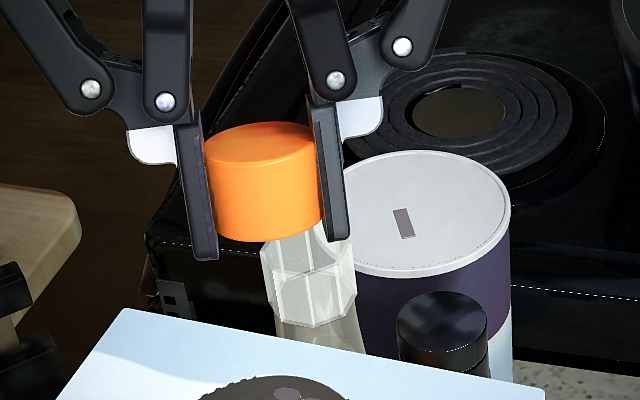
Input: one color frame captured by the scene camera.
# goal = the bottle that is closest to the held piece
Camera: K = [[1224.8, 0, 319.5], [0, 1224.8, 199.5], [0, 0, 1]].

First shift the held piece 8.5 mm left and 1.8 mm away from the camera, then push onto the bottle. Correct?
No. That move goes the wrong way. Swing the held piece's upper end 13° towards the camera, pivoting on its leading end. Move the held piece 8.5 mm right and 1.8 mm away from the camera. Then guide it straight on.
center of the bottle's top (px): (305, 247)
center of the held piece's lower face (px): (269, 218)
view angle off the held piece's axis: 66°
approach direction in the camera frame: [0.11, 0.80, 0.59]
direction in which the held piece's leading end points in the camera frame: [0.11, 0.91, 0.39]
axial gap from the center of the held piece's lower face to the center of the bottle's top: 13.2 mm
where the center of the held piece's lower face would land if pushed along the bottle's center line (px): (275, 256)
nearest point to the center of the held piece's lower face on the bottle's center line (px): (299, 209)
